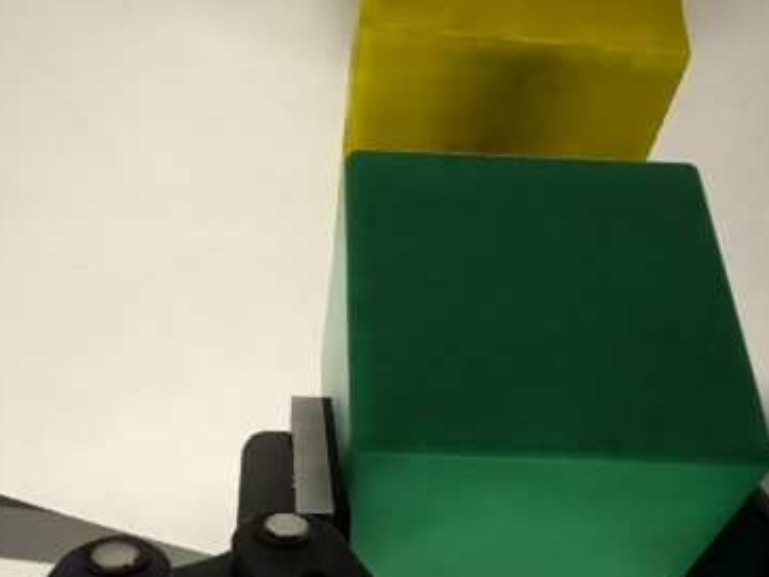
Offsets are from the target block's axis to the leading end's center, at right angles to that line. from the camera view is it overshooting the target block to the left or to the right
to the left

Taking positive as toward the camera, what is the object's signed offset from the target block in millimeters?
-4.4 mm

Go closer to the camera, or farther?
Closer.

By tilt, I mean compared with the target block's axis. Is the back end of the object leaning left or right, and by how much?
Right, 4°
